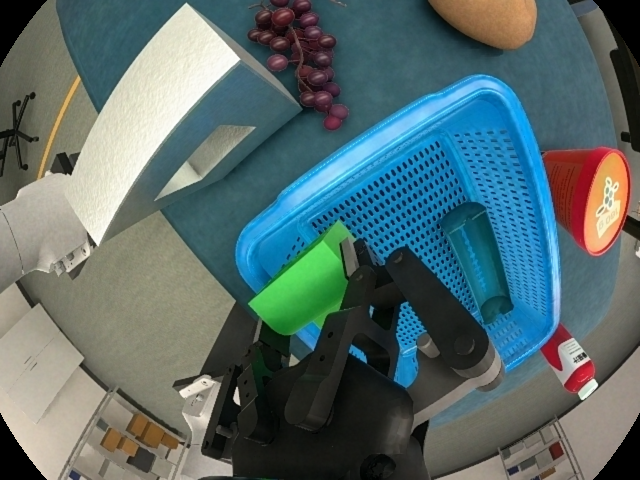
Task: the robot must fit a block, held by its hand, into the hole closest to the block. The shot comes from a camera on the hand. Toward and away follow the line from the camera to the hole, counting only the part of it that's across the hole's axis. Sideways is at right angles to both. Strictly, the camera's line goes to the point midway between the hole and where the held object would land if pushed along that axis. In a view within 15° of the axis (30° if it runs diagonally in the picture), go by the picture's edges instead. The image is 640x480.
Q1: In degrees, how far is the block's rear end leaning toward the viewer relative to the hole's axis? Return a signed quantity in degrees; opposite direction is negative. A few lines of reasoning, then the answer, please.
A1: If it were straight, the block would be seen about 107° from end-on
It's seen about 93° from end-on
Its rear end leans 107 - 93 = 14° toward the viewer, so its leading end points away from the viewer
So: 14

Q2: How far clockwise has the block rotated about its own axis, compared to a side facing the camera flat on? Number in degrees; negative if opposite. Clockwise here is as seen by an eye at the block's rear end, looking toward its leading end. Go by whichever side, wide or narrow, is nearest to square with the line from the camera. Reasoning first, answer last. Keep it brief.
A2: Across its leading end, its midline runs from [267, 283] to [332, 227]
Square to the camera, that would run from [262, 288] to [332, 226]
So it's rolled about 24° anticlockwise
So: -24
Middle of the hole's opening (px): [208, 158]
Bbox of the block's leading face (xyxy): [247, 219, 338, 304]
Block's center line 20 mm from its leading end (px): [317, 279]
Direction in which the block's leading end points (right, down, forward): [-0.66, -0.75, -0.06]
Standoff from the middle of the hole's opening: 88.7 mm
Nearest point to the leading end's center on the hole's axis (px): [290, 256]
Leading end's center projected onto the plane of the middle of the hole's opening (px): [208, 152]
